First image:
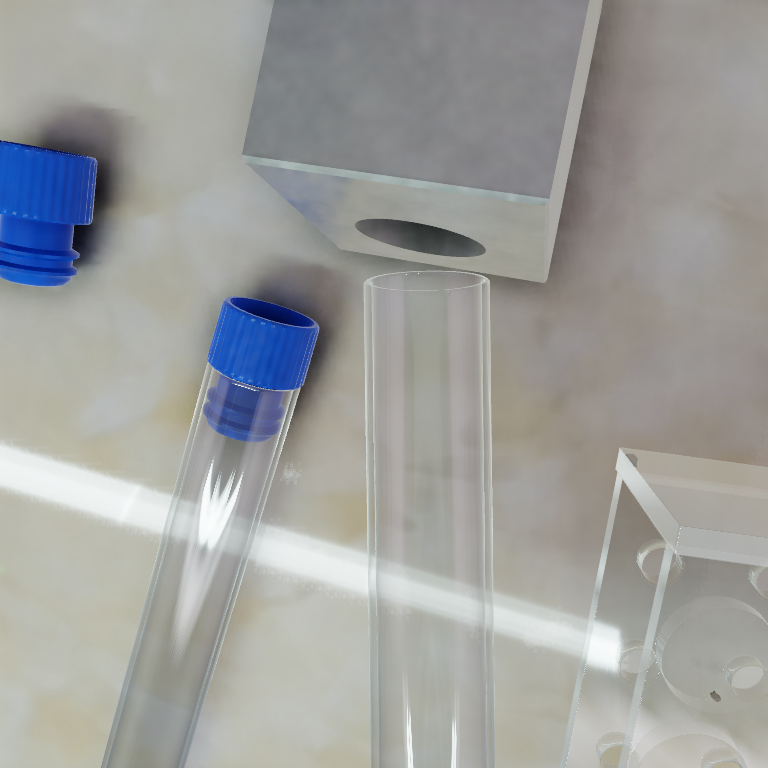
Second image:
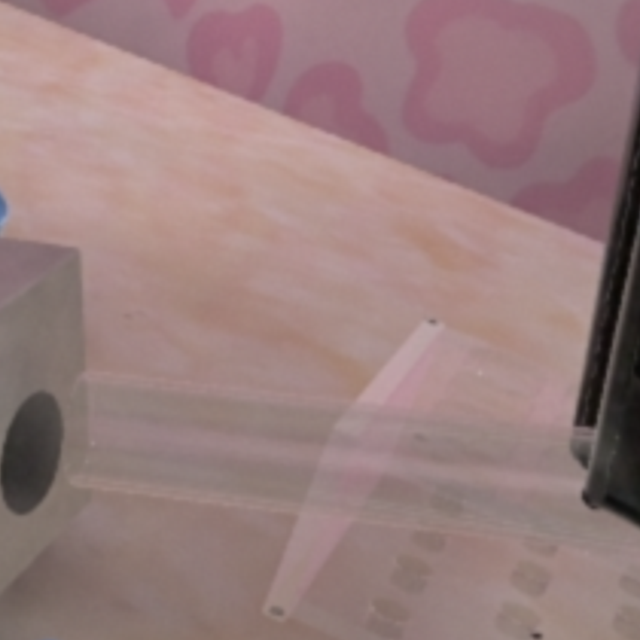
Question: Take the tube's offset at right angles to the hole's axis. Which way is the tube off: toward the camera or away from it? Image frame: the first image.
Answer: Toward the camera, 4.2 mm.
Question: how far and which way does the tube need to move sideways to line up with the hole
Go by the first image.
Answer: 1.8 mm left
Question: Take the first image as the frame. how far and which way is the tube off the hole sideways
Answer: 1.8 mm right
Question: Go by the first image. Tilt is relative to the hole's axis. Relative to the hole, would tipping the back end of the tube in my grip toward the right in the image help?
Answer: No
